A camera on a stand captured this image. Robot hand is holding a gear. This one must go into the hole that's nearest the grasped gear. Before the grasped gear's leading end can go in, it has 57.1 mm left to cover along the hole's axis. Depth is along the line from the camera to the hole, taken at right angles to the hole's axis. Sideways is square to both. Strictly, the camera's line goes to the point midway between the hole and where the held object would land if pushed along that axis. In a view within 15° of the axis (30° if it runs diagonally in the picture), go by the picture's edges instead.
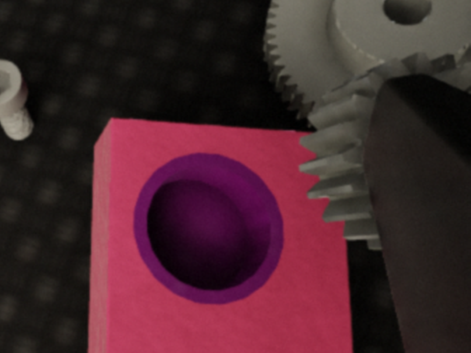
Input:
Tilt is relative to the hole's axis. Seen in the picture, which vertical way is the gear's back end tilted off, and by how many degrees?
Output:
Down, 7°
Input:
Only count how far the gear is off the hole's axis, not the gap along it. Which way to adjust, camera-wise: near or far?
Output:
Near.
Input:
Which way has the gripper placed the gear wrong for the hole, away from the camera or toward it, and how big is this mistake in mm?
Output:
Away from the camera, 3.1 mm.
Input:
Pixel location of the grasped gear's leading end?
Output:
(384, 161)
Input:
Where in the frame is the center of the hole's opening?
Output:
(209, 226)
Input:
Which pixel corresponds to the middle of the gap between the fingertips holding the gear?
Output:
(462, 110)
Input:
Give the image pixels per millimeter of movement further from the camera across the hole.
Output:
4.8
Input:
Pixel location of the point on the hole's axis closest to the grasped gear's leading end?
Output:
(351, 149)
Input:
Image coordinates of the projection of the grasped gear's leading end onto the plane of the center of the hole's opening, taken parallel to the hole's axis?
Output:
(229, 234)
